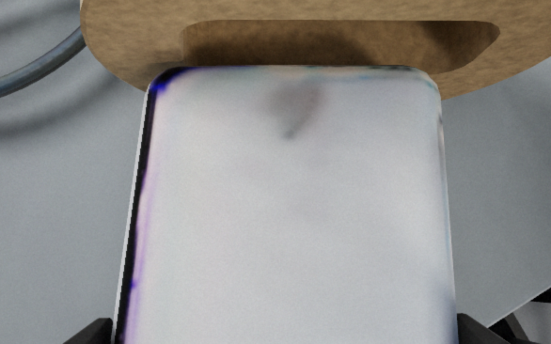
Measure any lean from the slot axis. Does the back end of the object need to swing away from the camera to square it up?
Yes

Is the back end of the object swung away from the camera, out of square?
No

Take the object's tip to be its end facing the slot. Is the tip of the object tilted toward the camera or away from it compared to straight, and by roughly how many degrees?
Away from the camera, 8.0°

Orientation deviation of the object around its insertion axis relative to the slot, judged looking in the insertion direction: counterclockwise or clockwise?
counterclockwise

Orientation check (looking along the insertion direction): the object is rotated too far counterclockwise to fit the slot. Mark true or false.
True

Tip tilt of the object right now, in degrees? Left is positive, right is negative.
-3.8°

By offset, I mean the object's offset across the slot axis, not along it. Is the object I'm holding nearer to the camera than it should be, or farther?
It's farther than it should be.

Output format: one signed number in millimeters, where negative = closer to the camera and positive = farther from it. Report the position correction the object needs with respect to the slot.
-8

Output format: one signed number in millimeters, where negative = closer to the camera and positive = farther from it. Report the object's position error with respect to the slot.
8

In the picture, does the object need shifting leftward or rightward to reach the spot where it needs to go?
It needs shifting rightward.
